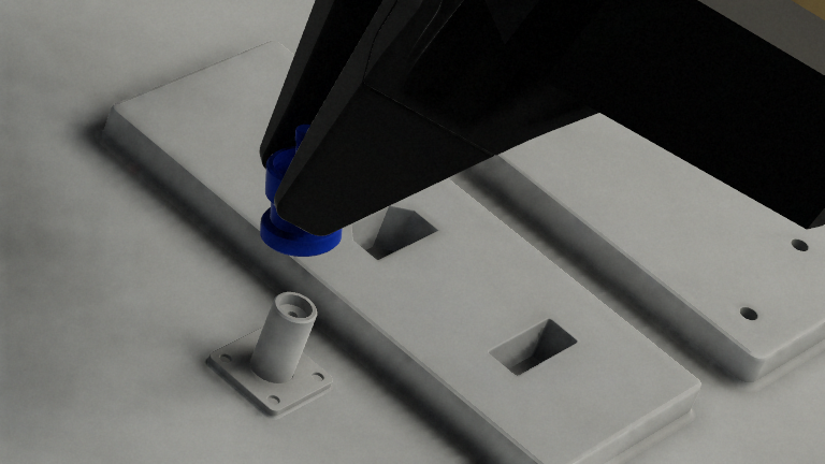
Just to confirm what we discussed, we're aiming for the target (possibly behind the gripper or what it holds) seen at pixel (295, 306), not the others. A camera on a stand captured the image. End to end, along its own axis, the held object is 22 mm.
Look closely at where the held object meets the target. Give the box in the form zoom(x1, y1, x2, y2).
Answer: zoom(90, 40, 430, 380)
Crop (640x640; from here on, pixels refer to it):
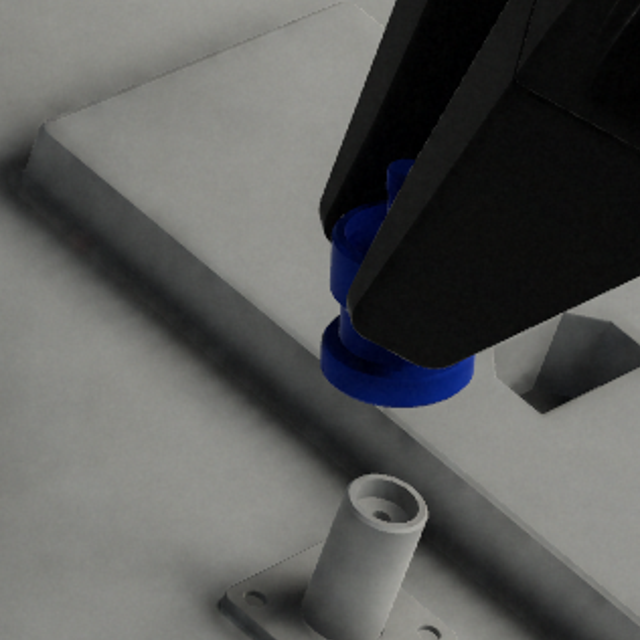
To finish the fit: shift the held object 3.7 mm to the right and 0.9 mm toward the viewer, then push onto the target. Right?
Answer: Not yet. Swing the held object's top 16 degrees to the right and 3 degrees toward the viewer, pivoting on its leading end. Then make that move, and slide it straight on.
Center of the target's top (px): [387, 501]
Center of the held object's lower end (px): [397, 369]
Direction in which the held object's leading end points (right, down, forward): [-0.06, 0.85, 0.52]
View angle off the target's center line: 52 degrees
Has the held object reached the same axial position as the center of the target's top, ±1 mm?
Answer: No
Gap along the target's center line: 14.4 mm
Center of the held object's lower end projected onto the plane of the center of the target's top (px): [353, 481]
